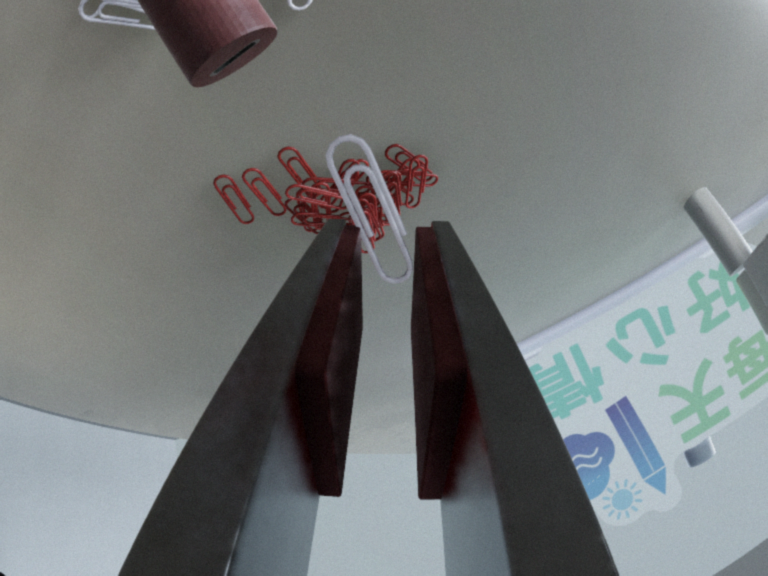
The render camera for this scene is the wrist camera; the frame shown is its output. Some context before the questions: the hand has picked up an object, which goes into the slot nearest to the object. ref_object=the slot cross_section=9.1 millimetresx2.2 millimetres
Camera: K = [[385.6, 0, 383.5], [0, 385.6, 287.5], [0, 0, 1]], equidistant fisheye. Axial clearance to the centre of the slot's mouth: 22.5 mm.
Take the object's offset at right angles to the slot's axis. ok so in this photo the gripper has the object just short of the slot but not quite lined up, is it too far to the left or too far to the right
too far to the right

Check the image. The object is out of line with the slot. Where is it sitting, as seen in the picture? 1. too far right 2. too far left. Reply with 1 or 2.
1

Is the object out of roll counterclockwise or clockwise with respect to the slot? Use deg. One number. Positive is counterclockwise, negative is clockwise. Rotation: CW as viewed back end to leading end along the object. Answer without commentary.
0

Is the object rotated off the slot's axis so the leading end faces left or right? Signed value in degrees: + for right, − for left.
+7

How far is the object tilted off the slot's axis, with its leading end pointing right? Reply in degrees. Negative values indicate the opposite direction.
+7

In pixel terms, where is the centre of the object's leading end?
x=339, y=136

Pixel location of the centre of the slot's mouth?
x=234, y=57

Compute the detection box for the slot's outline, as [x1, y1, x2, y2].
[214, 42, 255, 73]

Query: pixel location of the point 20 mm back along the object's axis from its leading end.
x=384, y=235

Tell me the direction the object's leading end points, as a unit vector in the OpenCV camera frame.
[-0.39, -0.82, -0.42]

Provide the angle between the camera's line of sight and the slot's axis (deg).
73

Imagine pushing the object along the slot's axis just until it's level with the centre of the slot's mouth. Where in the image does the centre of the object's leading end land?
x=271, y=31
